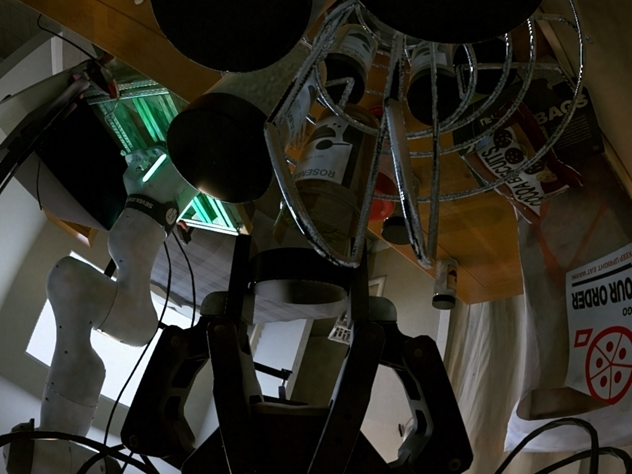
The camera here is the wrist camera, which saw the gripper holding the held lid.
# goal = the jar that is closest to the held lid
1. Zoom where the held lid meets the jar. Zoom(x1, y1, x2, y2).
zoom(200, 140, 360, 300)
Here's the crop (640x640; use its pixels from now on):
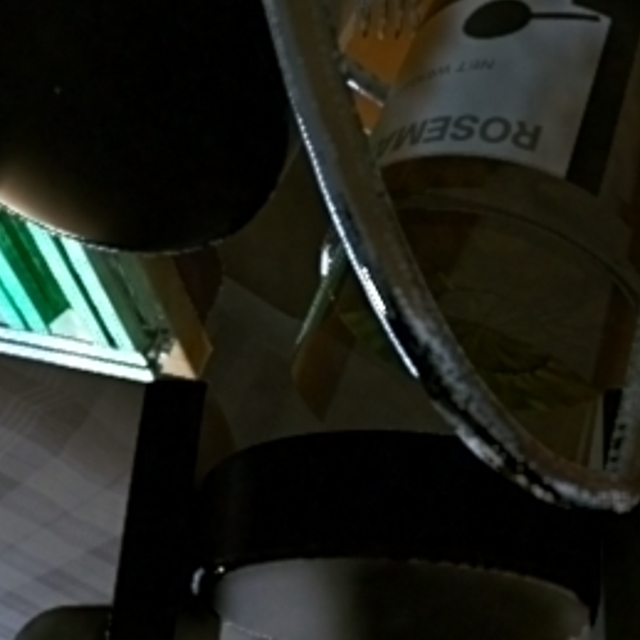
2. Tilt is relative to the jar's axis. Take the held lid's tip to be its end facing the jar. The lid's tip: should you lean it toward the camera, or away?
away
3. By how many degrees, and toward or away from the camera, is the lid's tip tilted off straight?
4 degrees, toward the camera.
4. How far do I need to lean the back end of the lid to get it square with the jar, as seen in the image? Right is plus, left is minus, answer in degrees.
-14°
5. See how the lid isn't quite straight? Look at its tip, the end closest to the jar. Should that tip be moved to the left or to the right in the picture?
Right
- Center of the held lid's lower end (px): (403, 507)
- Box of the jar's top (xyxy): [338, 225, 632, 410]
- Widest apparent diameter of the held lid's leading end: 403 px
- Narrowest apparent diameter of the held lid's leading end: 137 px
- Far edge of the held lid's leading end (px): (383, 564)
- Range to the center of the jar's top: 14.7 cm
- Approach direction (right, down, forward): [0.27, -0.82, 0.50]
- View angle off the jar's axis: 57°
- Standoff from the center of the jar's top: 26.1 mm
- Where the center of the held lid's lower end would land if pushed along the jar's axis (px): (465, 321)
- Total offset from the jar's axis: 2.1 mm
